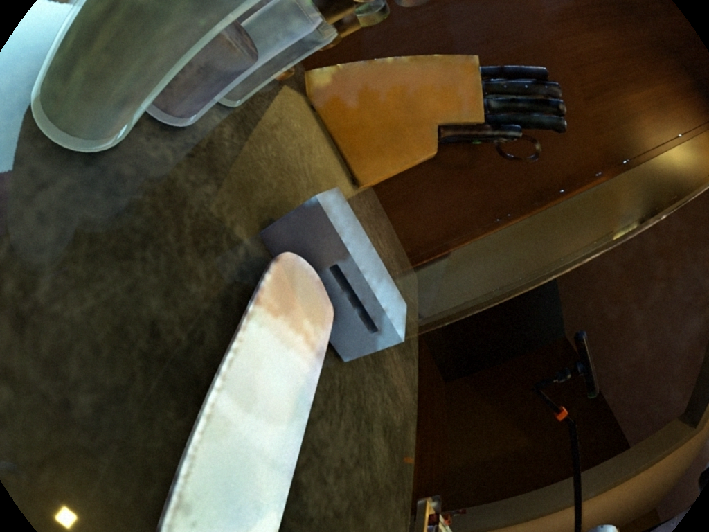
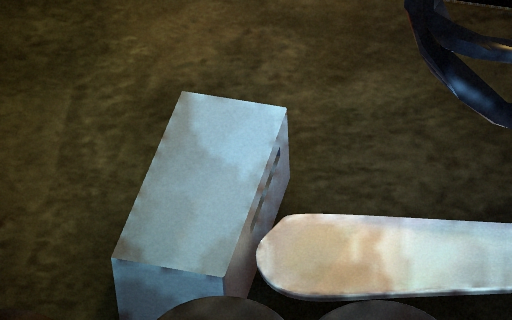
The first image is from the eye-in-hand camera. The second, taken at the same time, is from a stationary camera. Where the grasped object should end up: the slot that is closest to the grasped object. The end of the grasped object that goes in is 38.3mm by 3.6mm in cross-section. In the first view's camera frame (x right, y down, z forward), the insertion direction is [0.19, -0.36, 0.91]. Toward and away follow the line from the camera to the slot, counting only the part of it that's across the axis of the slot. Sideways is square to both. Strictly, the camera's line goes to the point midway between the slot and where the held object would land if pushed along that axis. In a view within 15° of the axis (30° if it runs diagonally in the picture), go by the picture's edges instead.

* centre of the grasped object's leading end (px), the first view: [312, 272]
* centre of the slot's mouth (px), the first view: [354, 300]
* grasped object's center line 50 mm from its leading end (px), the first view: [283, 347]
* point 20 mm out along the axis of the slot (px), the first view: [345, 323]
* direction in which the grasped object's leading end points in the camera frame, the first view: [0.07, -0.46, 0.89]
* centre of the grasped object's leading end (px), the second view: [256, 255]
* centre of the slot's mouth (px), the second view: [265, 190]
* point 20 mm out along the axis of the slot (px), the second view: [321, 199]
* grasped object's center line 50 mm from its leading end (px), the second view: [402, 257]
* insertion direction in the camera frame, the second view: [-0.96, -0.16, 0.21]
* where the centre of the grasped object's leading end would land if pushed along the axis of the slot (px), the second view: [250, 254]
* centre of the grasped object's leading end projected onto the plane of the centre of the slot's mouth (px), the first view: [314, 270]
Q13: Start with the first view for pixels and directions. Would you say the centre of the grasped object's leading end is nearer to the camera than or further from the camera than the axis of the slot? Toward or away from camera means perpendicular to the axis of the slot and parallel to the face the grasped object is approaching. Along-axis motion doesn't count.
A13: nearer
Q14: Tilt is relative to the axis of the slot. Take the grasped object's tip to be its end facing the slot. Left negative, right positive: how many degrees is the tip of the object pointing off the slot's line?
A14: -9°
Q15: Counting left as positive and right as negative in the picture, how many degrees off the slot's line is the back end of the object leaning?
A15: -9°
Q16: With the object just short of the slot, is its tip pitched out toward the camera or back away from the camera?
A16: Out toward the camera
